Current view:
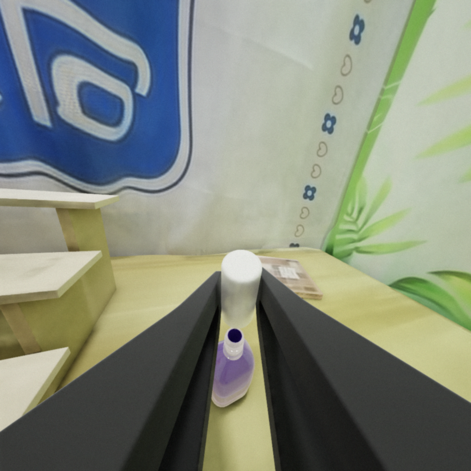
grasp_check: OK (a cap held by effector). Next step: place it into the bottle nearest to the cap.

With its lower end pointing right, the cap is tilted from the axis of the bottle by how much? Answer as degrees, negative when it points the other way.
1
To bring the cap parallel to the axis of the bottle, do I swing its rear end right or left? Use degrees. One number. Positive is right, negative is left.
1
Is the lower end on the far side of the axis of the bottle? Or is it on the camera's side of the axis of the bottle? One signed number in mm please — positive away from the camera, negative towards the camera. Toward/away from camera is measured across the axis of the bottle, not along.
3.2
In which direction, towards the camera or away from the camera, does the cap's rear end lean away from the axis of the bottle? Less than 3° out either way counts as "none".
towards
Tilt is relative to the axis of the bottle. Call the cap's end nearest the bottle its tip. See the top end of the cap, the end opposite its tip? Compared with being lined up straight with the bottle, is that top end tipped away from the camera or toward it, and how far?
Toward the camera, 24 degrees.
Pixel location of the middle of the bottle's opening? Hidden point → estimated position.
(234, 335)
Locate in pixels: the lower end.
(235, 326)
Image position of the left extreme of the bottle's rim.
(227, 333)
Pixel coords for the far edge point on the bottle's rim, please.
(235, 328)
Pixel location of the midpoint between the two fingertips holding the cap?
(238, 279)
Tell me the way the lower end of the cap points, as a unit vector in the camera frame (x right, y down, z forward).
[-0.03, 0.73, 0.68]
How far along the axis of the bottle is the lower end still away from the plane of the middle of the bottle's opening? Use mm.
3.6 mm
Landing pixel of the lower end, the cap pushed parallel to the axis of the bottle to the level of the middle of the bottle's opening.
(235, 330)
